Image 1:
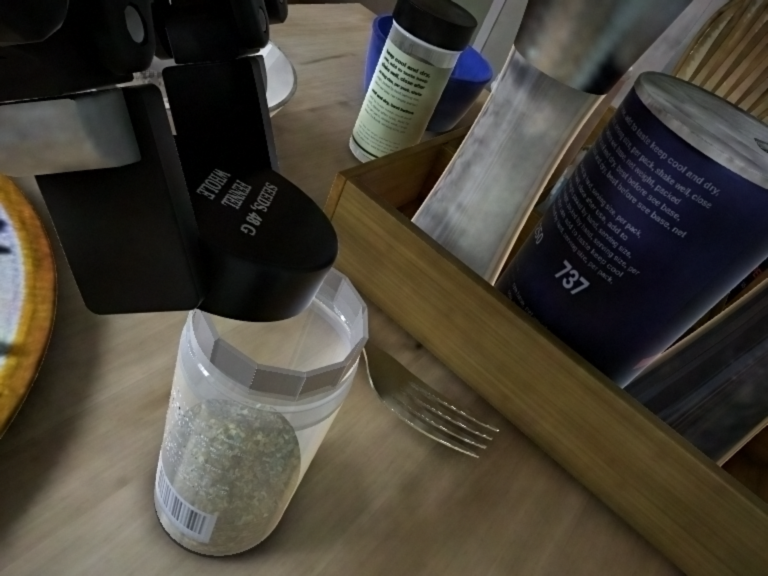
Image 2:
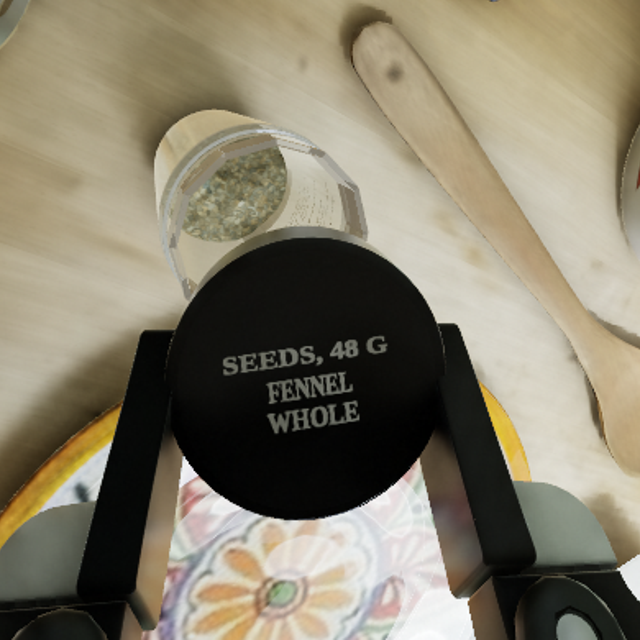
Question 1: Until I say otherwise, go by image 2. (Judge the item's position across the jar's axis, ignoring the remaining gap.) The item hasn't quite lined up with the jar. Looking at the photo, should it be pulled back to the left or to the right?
It should be pulled back to the left.
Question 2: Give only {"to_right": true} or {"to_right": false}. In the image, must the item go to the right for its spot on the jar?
{"to_right": false}
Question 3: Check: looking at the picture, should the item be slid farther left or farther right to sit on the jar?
Farther left
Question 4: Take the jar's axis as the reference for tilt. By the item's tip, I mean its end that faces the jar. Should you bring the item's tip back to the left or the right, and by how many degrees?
The left, 13.0°
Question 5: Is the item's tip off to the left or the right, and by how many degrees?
The right, 13.0°
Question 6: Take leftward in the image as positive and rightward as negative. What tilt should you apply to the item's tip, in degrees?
13.0°
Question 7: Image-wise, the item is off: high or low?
Low
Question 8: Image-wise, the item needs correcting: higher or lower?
Higher
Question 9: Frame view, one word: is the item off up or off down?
down
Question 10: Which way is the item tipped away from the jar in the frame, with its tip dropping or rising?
dropping
